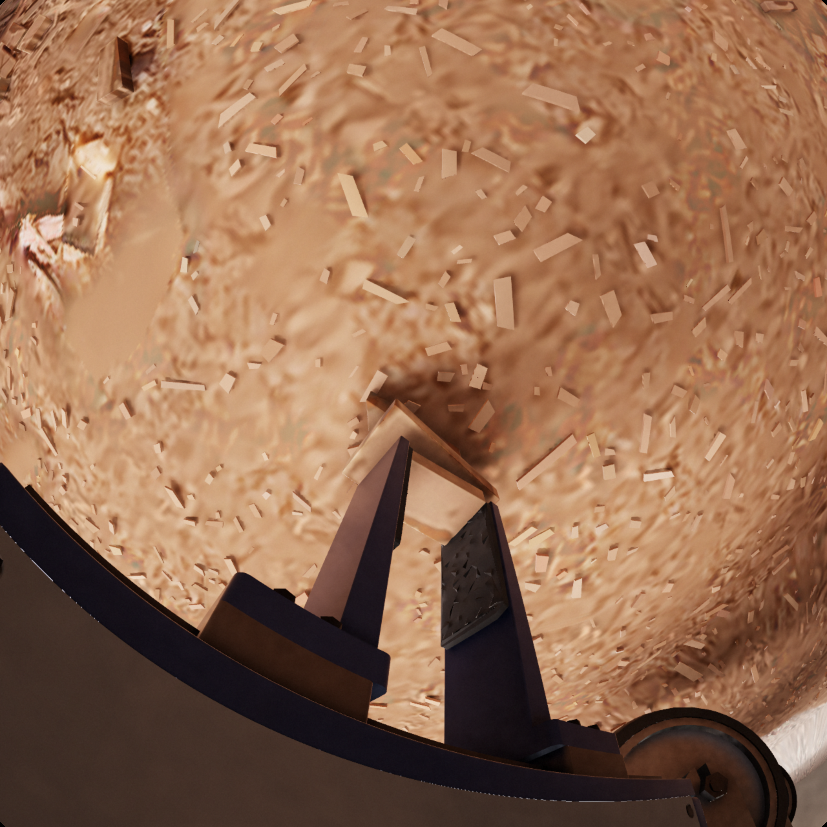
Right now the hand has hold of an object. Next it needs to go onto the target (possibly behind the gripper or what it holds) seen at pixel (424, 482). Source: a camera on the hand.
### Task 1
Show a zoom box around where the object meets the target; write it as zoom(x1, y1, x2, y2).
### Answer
zoom(250, 340, 540, 630)
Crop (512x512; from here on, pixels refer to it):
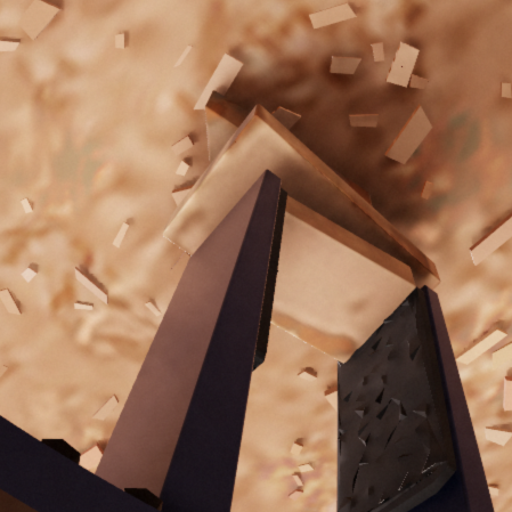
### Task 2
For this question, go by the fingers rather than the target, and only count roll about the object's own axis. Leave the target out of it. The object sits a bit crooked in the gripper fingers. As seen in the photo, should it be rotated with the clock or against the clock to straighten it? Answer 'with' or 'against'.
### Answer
with
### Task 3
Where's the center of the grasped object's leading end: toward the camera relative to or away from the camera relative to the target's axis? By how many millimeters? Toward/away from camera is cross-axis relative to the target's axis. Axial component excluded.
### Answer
3 mm away
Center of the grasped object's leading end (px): (314, 269)
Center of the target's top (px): (308, 252)
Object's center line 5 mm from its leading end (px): (315, 281)
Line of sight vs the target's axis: 28°
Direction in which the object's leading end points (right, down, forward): [0.01, -0.30, 0.95]
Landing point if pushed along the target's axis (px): (314, 263)
